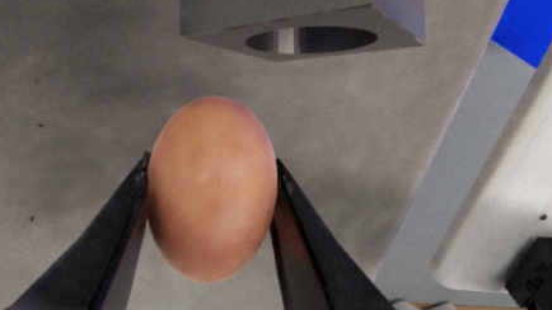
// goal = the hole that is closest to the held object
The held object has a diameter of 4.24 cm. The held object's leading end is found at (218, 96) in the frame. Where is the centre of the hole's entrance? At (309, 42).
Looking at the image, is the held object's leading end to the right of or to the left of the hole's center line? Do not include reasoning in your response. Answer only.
left
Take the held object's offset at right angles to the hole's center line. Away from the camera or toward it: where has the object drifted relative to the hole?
Toward it
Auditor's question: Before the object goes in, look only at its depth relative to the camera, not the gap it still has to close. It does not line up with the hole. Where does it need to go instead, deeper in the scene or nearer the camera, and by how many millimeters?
Deeper in the scene, 6.2 mm
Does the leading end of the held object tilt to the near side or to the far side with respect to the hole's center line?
near side
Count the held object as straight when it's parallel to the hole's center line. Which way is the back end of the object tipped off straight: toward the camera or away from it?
The back end is tipped away from the camera.
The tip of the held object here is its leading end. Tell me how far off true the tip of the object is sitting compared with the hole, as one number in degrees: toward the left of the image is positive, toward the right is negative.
-5°
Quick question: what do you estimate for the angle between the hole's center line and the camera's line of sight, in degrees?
78°
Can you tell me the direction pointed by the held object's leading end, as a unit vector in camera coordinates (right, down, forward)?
[0.08, -1.00, -0.06]
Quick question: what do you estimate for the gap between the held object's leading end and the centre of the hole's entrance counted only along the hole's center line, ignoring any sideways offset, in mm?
18.5 mm
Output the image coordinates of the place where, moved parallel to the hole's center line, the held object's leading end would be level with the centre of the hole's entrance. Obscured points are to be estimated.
(218, 39)
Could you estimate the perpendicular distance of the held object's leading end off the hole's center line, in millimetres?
30.7 mm
